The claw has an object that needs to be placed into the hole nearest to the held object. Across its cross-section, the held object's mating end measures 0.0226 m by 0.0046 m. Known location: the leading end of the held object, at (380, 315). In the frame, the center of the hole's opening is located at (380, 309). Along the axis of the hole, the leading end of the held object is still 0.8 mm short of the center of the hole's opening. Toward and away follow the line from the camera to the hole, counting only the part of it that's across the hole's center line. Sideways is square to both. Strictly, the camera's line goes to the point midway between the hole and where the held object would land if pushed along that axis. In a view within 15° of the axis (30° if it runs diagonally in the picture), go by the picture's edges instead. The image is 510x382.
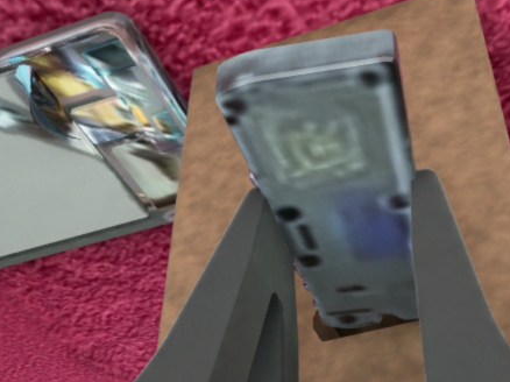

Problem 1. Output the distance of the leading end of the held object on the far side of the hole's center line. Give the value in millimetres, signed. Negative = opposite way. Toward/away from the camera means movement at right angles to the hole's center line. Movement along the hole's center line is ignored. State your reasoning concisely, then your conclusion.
Leading end at (380, 315), hole at (380, 309)
Gap along the axis ≈ 0.8 mm
Pushed straight in, it lands at (382, 317)
Its miss has a component of 8.4 px closer to the camera
Scale that way ≈ 4.26 px/mm
Offset = 8.4 / 4.26 = 2.0 mm
Final answer: -2.0
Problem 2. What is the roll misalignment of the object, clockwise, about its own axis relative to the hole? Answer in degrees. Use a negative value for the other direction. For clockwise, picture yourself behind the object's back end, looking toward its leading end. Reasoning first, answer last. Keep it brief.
Across its leading end, its midline runs from (332, 320) to (430, 310)
Matched to the hole, that would run from (332, 322) to (429, 307)
So it's rolled about 3° clockwise
Final answer: +3
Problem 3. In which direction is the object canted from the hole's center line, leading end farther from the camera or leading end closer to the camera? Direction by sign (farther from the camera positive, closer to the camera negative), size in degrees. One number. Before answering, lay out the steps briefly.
Leading end at (380, 315)
50 mm back along its center line: (324, 145)
If it were straight, that would be at (276, 121)
The difference has a component of 39.7 px closer to the camera
At about 4.69 px/mm, that's 39.7 / 4.69 = 8.5 mm
Its back end leans asin(8.5 / 50) = 10° that way, so its leading end points farther from the camera
Final answer: +10
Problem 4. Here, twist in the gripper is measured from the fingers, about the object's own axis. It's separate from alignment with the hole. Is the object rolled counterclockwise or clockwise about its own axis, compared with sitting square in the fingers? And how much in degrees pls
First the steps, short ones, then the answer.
Across its leading end, its midline runs from (332, 320) to (430, 310)
Square in the fingers, that would run from (332, 319) to (430, 310)
So it's rolled about 1° counterclockwise
Final answer: counterclockwise, 1°
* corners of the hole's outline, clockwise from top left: (312, 305), (447, 274), (453, 312), (313, 343)
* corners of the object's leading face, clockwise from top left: (332, 309), (429, 299), (431, 321), (332, 331)
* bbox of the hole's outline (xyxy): [312, 274, 453, 343]
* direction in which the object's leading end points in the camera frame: [0.19, 0.49, 0.85]
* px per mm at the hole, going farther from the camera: 4.2
